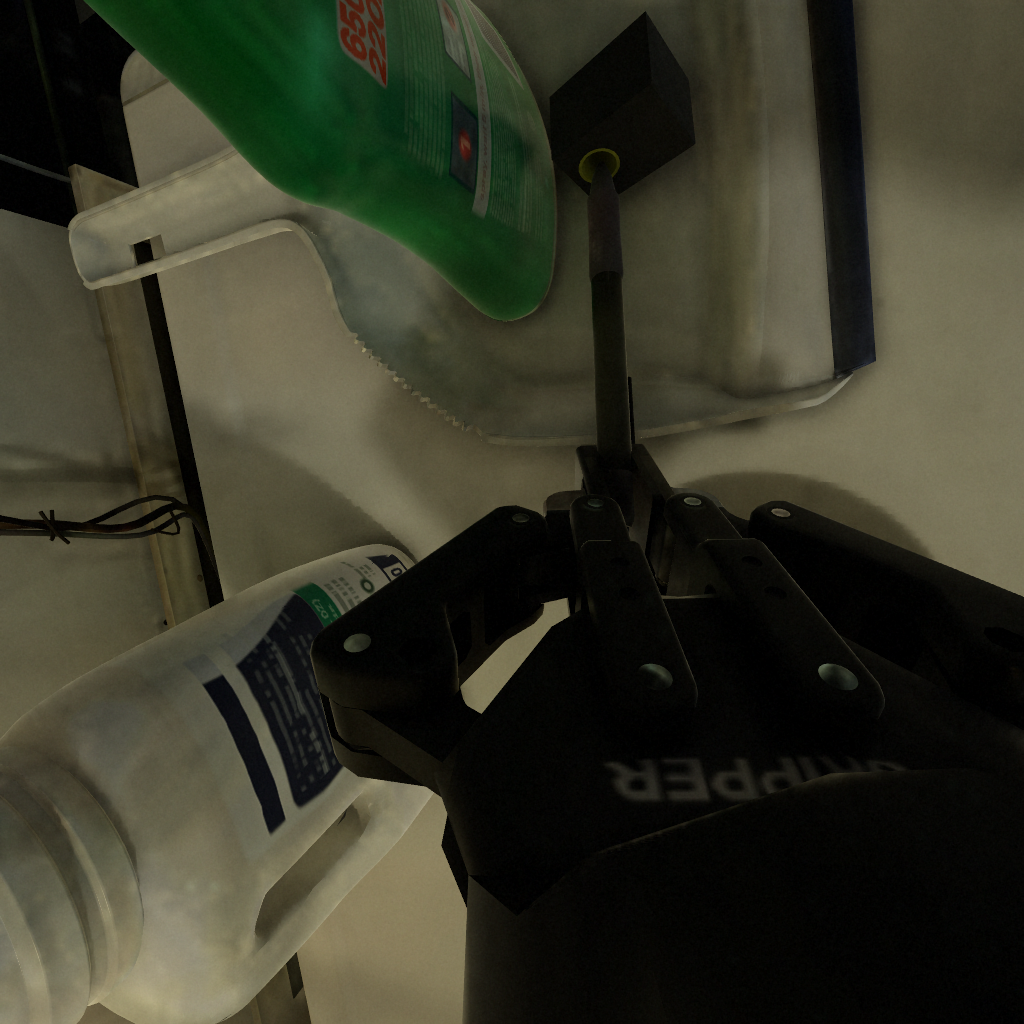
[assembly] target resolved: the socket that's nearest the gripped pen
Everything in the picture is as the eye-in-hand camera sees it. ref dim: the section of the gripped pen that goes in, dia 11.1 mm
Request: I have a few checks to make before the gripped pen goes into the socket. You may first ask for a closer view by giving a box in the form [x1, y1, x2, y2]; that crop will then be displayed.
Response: [510, 120, 660, 270]
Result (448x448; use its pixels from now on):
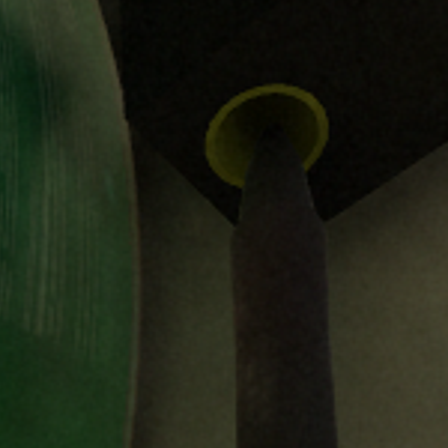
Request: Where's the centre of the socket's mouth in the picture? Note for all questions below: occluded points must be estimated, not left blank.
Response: [266, 138]
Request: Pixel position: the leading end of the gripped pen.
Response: [272, 132]
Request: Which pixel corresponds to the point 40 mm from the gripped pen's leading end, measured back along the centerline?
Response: [285, 420]
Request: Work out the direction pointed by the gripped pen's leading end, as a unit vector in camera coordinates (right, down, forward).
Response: [0.01, -0.97, 0.26]
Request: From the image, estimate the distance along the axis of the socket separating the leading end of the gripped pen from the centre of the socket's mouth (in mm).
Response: 2 mm
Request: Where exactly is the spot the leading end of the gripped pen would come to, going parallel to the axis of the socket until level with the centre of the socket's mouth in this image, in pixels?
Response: [271, 120]
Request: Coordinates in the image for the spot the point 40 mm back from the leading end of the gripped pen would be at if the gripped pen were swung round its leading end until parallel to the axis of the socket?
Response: [290, 428]
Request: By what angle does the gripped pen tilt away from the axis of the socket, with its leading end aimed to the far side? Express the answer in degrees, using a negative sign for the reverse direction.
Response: 2
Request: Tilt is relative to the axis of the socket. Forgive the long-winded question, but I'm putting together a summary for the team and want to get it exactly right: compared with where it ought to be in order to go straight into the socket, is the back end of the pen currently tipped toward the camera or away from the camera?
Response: Toward
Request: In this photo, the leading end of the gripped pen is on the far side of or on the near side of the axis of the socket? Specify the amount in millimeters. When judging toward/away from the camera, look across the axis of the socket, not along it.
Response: Near side, 2 mm
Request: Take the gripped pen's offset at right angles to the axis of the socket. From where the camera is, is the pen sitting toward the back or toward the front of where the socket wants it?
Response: front
